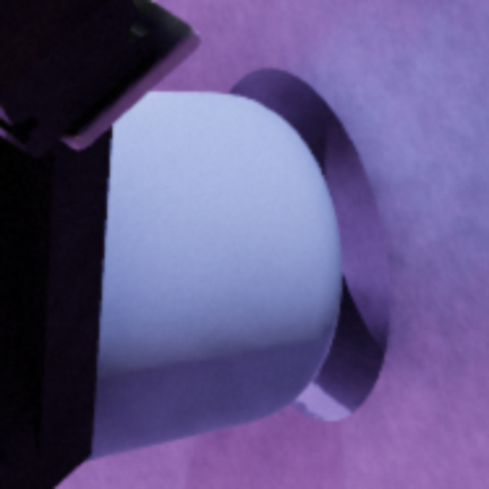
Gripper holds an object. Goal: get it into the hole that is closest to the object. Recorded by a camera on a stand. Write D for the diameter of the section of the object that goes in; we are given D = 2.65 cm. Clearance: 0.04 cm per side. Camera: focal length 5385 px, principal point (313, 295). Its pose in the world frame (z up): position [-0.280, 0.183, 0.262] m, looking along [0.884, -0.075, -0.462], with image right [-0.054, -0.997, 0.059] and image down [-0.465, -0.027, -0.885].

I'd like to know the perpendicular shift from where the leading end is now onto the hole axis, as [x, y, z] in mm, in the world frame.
[0.3, 0.1, -0.1]

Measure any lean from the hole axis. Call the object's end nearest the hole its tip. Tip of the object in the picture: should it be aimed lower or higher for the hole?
higher

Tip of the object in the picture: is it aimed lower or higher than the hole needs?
lower

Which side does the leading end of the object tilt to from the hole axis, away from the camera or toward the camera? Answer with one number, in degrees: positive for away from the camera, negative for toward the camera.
8

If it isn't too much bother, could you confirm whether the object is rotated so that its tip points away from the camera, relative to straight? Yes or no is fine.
Yes

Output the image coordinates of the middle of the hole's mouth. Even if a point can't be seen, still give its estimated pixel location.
(296, 245)

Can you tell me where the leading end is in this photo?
(255, 255)

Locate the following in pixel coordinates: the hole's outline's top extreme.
(257, 69)

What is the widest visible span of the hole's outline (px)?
359

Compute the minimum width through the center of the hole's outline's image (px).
170

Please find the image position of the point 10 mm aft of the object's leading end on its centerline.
(146, 266)

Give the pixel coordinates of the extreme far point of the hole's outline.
(214, 263)

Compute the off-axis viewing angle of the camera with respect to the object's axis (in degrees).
55

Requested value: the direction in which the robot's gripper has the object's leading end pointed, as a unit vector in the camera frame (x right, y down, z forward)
[0.80, -0.09, 0.59]

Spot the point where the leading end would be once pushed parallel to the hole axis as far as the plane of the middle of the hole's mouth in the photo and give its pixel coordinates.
(298, 246)

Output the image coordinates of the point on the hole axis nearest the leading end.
(253, 254)

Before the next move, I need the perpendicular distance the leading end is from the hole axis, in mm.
0
